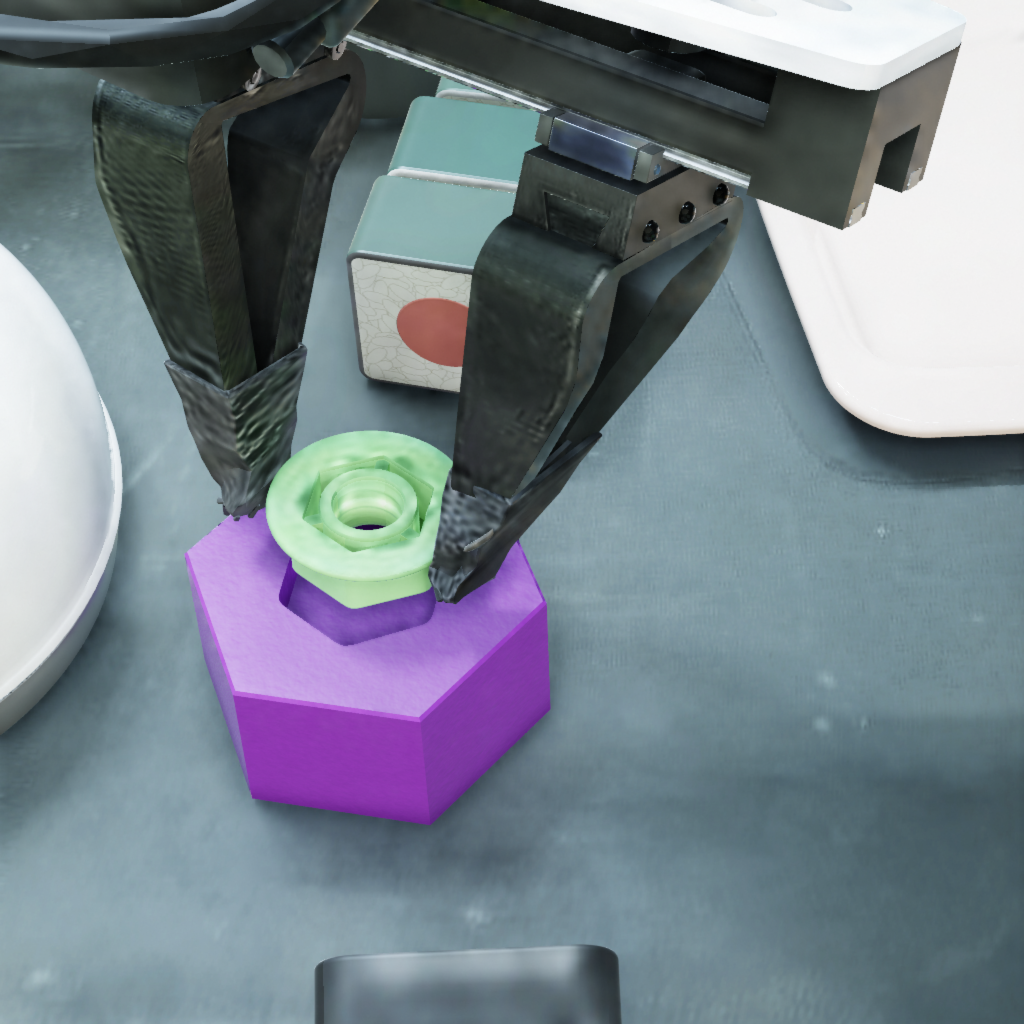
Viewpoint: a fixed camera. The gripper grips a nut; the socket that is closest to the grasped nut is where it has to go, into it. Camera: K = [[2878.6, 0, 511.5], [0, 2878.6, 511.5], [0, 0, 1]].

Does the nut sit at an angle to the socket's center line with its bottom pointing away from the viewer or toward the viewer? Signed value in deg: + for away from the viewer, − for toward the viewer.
-4
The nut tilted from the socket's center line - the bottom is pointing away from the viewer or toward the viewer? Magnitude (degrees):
toward, 4 degrees
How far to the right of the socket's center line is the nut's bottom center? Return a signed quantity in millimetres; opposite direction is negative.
1.6
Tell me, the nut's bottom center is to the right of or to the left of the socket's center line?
right
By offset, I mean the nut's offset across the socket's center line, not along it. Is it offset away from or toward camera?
Away
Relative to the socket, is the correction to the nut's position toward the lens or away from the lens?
Toward the lens
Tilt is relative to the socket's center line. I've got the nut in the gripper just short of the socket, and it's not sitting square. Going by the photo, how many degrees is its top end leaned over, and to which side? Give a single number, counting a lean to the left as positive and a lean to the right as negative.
-3°
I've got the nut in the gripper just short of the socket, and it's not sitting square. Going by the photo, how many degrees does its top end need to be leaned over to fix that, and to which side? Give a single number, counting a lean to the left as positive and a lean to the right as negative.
3°
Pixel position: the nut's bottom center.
(370,552)
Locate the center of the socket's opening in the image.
(363,576)
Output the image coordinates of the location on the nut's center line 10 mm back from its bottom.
(368,512)
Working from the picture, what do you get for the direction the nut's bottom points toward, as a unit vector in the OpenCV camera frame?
[-0.01, 0.69, 0.72]
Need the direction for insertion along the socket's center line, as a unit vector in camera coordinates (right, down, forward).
[0.03, 0.63, 0.78]
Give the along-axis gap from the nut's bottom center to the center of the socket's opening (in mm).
3.1 mm
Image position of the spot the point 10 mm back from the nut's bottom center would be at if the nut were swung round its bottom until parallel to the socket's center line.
(366,516)
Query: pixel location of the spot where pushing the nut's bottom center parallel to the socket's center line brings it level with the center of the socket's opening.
(371,564)
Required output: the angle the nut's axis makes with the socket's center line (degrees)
5 degrees
